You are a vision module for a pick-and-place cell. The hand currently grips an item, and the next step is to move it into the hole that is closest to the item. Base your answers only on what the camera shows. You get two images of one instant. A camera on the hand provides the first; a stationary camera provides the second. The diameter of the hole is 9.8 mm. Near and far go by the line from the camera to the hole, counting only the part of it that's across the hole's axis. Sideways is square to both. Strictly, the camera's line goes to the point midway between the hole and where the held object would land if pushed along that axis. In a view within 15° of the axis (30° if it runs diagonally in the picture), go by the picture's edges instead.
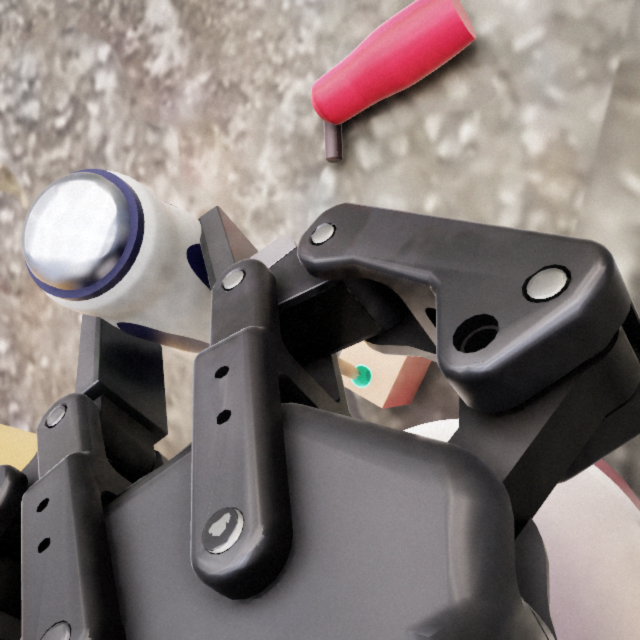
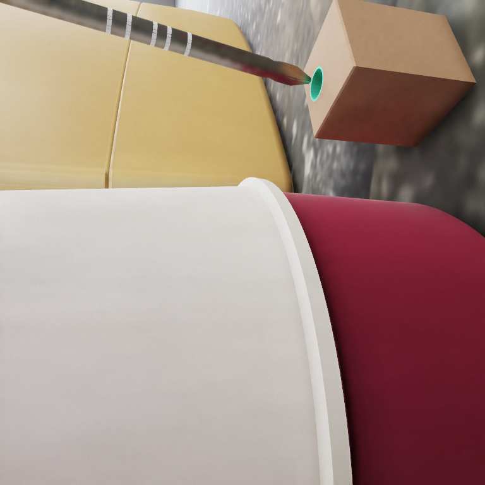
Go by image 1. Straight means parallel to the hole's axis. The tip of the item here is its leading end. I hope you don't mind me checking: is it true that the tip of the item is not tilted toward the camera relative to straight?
Yes
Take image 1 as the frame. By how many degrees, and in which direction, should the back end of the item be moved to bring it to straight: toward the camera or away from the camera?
8°, away from the camera
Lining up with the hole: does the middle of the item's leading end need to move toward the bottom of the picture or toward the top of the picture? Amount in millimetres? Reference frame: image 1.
Down, 0.6 mm
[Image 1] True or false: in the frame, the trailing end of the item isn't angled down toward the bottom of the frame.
True
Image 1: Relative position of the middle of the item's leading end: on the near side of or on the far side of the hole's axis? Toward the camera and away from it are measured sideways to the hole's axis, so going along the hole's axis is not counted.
Far side
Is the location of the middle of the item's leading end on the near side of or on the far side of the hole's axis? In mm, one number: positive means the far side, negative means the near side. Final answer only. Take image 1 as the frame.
0.9
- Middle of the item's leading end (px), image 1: [358, 375]
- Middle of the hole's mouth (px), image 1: [361, 376]
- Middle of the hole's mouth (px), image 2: [316, 84]
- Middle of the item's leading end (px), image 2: [311, 81]
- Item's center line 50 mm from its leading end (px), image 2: [169, 38]
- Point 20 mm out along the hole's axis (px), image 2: [261, 77]
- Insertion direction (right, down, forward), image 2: [0.98, 0.02, 0.21]
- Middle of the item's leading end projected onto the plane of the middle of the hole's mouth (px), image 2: [316, 81]
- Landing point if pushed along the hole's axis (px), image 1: [359, 375]
